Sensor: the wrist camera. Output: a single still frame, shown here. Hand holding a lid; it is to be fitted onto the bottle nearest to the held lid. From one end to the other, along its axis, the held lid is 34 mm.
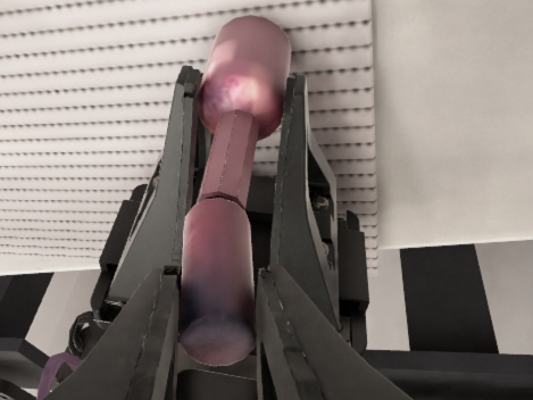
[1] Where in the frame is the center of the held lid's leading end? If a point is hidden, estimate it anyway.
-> [216, 223]
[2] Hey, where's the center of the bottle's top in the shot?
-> [220, 206]
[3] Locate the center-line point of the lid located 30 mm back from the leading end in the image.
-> [217, 326]
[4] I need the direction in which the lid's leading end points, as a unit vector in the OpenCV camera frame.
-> [0.00, -0.47, 0.88]
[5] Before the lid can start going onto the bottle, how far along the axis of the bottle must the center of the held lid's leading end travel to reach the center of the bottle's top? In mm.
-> 5 mm
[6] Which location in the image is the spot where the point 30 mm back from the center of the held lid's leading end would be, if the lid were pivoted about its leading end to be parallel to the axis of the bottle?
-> [191, 349]
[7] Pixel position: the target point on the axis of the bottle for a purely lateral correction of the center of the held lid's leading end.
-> [217, 224]
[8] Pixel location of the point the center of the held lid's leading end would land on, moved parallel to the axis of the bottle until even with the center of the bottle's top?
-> [220, 206]
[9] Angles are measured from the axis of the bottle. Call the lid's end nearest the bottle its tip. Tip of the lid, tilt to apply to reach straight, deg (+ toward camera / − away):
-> 19°
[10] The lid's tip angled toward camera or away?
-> away
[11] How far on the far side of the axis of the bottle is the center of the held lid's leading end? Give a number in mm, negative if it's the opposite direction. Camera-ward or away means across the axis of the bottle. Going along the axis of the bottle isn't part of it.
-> 0
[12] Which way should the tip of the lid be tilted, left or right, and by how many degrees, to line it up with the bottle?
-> Right, 8 degrees
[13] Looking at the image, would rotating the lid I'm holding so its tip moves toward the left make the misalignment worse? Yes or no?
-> Yes
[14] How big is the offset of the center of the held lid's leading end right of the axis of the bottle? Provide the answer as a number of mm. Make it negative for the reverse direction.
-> 0
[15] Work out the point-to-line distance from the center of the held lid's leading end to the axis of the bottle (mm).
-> 0 mm
